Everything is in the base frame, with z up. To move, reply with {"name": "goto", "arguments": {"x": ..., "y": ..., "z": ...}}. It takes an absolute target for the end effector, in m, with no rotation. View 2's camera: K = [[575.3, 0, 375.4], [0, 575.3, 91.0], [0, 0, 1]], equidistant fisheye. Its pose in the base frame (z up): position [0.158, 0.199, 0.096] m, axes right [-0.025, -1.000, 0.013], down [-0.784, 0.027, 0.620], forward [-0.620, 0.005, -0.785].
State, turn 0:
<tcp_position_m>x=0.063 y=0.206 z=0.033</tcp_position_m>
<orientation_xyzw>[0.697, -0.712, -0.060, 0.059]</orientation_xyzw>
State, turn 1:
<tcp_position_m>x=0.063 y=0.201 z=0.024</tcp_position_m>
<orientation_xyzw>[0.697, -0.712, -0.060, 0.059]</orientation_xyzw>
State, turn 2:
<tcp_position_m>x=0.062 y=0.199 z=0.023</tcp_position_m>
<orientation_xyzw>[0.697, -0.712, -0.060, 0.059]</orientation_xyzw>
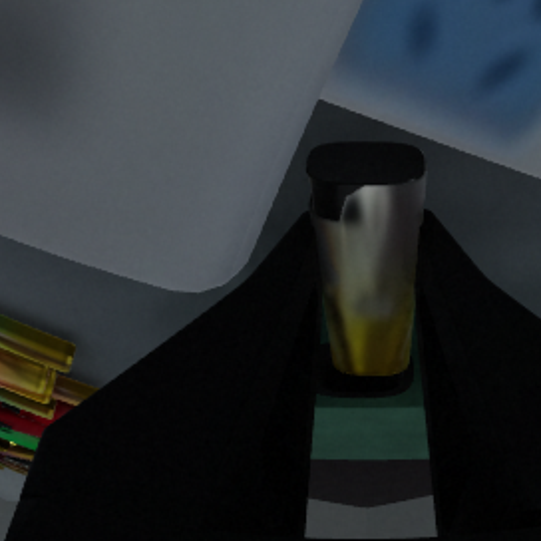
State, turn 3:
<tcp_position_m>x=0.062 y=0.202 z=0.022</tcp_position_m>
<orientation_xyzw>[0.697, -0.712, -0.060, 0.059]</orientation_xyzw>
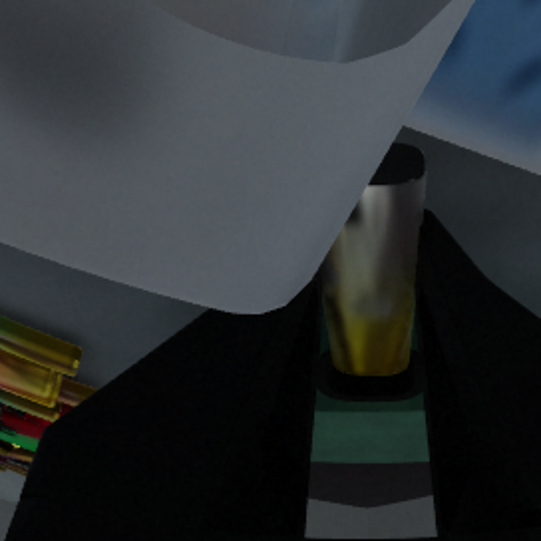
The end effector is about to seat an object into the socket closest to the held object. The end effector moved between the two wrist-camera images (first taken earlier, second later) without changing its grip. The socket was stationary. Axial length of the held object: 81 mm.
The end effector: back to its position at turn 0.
{"name": "goto", "arguments": {"x": 0.063, "y": 0.206, "z": 0.033}}
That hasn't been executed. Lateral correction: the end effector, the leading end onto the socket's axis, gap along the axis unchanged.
{"name": "goto", "arguments": {"x": 0.062, "y": 0.202, "z": 0.025}}
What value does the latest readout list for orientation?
[0.697, -0.712, -0.060, 0.059]
